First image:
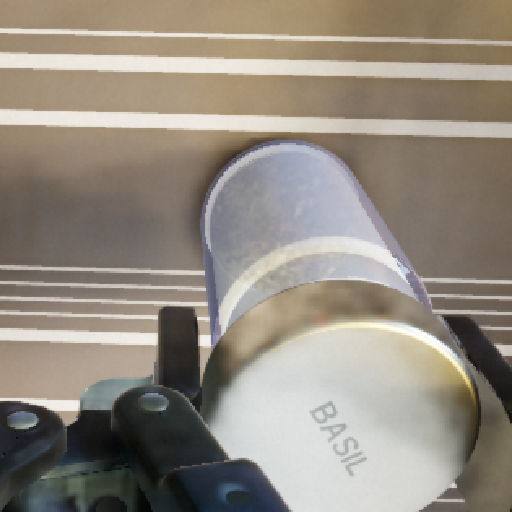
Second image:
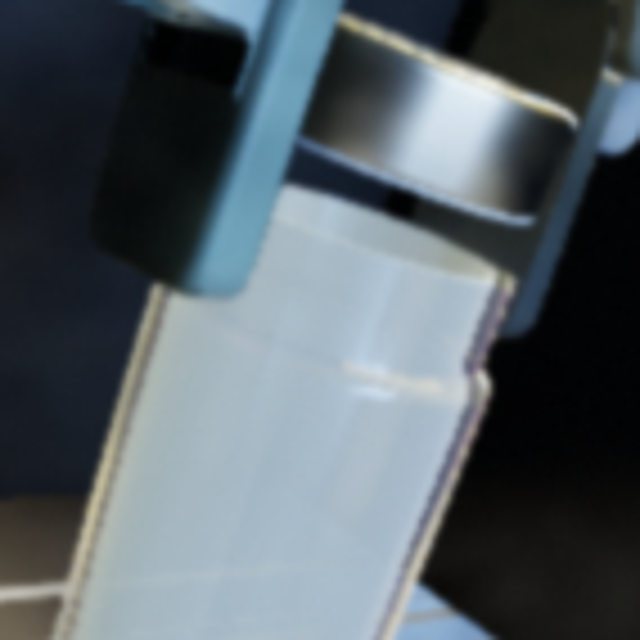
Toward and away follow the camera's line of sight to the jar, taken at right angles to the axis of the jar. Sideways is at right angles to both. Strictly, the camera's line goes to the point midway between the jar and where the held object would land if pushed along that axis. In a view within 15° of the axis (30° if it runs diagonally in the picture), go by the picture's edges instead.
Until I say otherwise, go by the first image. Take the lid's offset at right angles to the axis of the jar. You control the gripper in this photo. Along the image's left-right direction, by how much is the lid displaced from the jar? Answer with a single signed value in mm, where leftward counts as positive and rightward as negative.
+2 mm
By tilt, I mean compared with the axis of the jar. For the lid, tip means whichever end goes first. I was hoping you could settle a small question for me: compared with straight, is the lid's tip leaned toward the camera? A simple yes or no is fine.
Yes
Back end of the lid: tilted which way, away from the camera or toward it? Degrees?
Away from the camera, 3.8°
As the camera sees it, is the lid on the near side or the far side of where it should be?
the near side
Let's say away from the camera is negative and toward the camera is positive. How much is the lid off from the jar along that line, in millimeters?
+3 mm
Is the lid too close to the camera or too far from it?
Too close
